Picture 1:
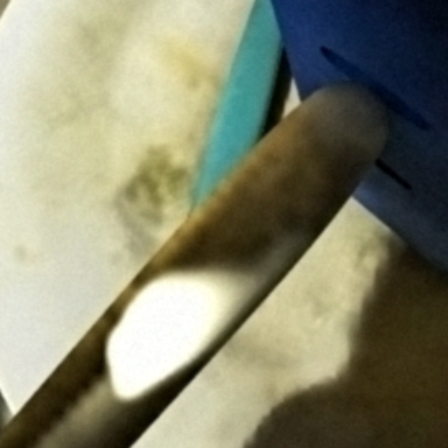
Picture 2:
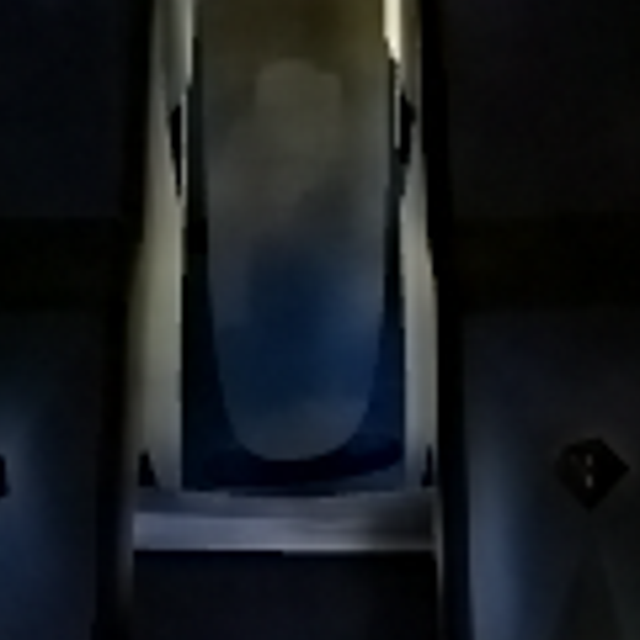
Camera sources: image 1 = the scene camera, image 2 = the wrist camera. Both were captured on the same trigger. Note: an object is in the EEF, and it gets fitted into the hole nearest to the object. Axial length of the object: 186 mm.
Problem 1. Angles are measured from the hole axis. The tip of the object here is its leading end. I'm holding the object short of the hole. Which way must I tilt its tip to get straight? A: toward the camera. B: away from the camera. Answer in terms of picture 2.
B
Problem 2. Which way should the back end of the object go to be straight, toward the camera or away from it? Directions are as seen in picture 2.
Toward the camera, by 4.8°.
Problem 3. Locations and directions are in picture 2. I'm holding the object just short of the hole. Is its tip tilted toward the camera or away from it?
Toward the camera.
